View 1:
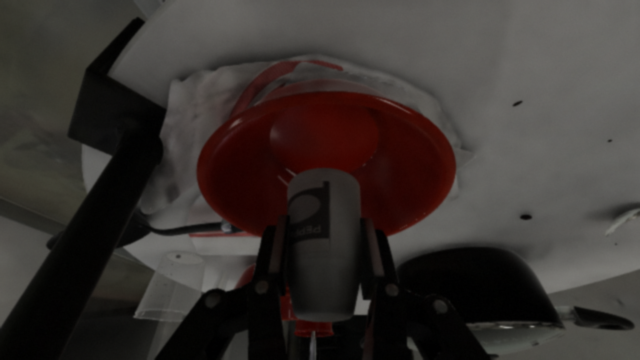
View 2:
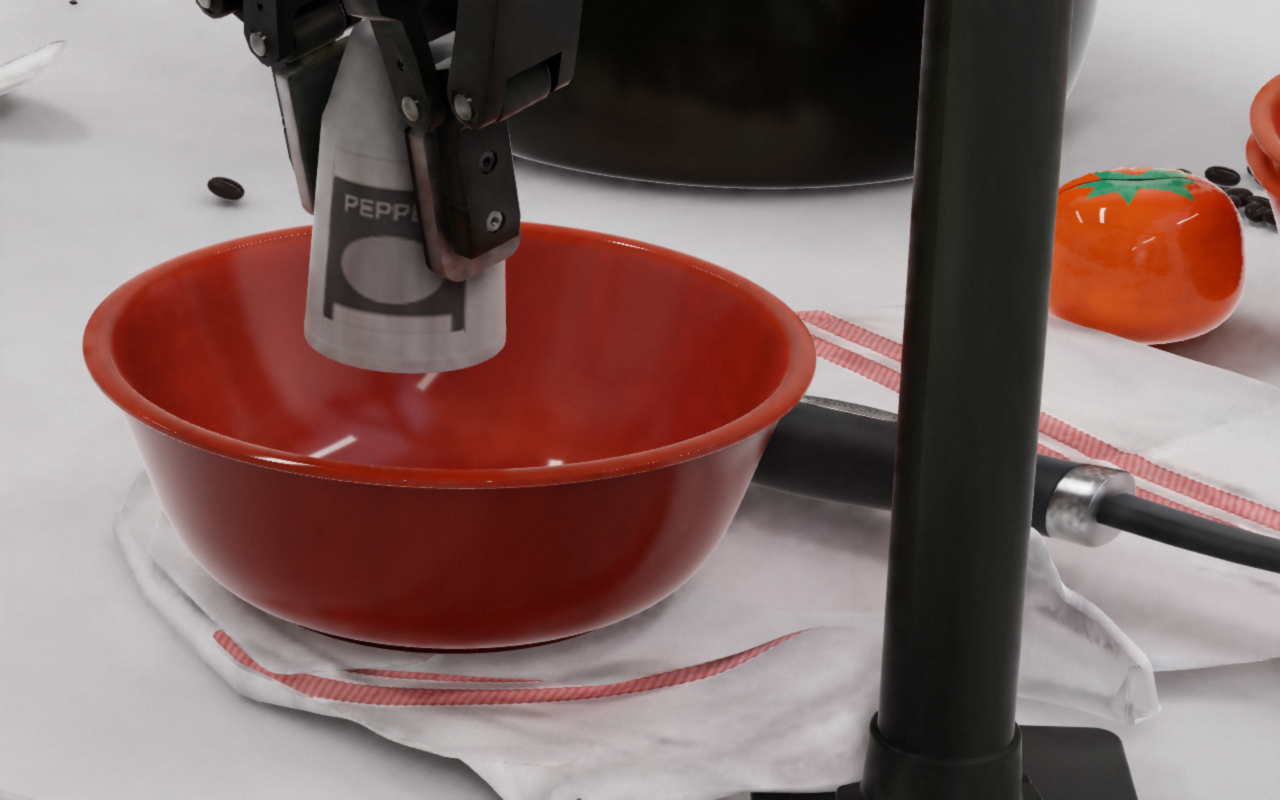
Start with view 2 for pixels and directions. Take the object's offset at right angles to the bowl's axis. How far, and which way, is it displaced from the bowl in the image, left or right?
10.3 mm left
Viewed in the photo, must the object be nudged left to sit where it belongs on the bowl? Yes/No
No
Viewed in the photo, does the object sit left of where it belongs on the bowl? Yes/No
Yes
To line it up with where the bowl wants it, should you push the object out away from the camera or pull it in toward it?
Push out
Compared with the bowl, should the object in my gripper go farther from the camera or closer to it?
It should go farther from the camera.
